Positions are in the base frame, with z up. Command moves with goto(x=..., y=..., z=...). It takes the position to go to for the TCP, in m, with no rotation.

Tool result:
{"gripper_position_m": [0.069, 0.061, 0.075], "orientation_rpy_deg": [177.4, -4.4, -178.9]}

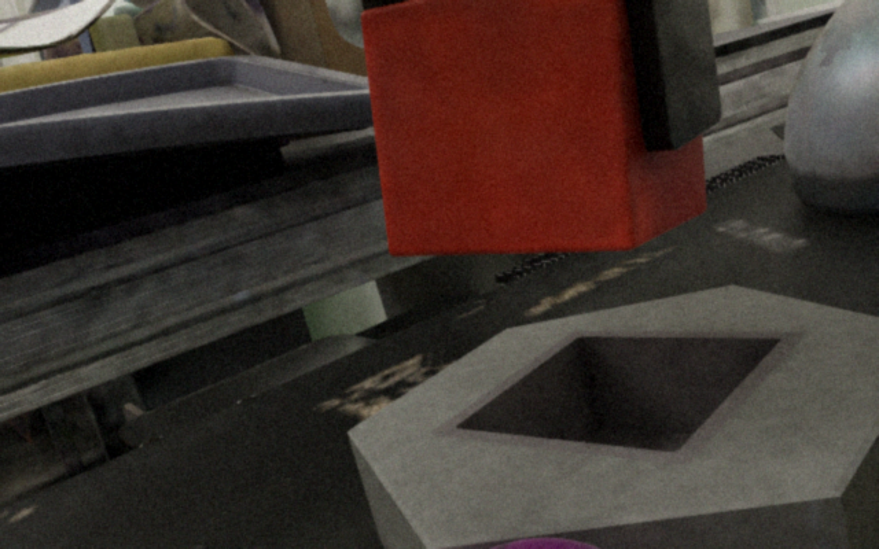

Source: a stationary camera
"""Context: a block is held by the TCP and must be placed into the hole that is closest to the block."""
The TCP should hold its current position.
goto(x=0.069, y=0.061, z=0.075)
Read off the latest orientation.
[177.4, -4.4, -178.9]
